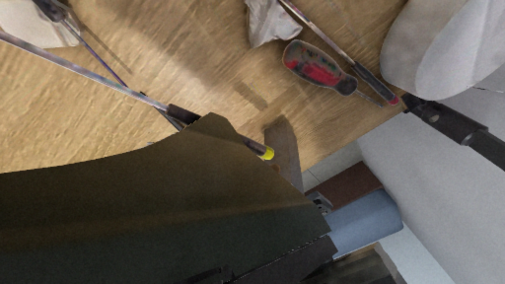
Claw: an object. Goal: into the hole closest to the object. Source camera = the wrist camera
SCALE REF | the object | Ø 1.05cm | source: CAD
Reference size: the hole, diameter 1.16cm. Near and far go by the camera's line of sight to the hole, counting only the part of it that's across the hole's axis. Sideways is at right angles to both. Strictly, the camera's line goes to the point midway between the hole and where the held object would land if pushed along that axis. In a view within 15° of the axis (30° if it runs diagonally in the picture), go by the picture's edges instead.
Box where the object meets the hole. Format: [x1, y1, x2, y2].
[220, 90, 320, 190]
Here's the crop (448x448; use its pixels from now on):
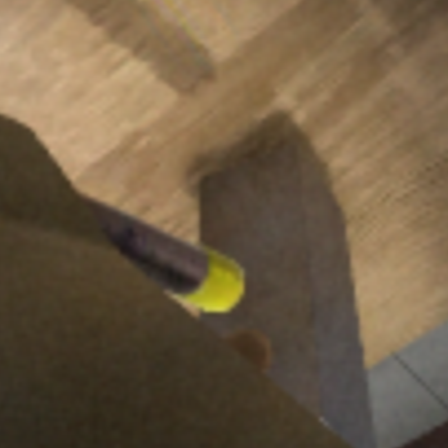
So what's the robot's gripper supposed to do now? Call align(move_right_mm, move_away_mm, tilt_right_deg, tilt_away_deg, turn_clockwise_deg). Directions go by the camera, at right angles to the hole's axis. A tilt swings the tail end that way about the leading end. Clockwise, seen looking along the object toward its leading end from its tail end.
align(-8.0, 0.1, 15, 2, 0)
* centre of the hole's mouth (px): (240, 359)
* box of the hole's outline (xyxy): [214, 334, 266, 386]
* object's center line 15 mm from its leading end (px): (173, 264)
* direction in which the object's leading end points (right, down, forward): [0.68, 0.32, 0.66]
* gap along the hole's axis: 0.0180 m
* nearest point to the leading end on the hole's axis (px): (195, 317)
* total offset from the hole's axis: 0.0080 m
